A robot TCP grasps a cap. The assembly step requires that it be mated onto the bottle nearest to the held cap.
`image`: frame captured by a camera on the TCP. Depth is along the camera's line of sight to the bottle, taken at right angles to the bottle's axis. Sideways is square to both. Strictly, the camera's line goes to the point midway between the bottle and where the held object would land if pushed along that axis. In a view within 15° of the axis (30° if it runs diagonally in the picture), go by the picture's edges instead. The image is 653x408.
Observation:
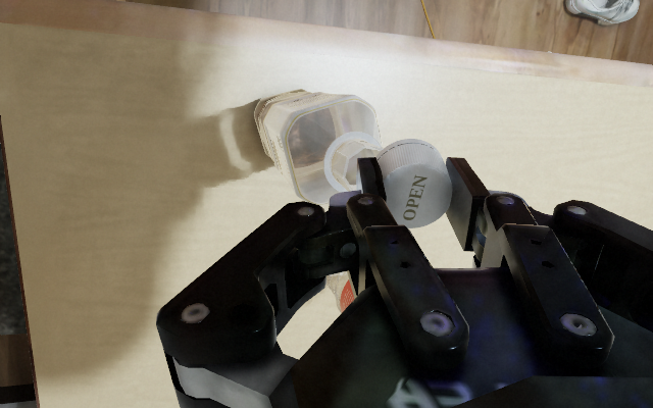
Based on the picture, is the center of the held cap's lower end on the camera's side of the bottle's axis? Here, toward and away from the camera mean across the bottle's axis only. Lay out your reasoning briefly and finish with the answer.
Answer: Leading end at (407, 172), bottle at (368, 171)
Gap along the axis ≈ 21.0 mm
Pushed straight on, it lands at (387, 162)
Its miss has a component of 12.5 px away from the camera
Scale that way ≈ 1.92 px/mm
Offset = 12.5 / 1.92 = 6.5 mm
So: No
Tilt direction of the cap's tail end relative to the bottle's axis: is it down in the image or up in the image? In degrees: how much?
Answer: 21° down
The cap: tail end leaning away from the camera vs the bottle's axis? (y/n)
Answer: No
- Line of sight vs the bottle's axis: 24°
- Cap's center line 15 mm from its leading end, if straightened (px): (423, 180)
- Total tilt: 22°
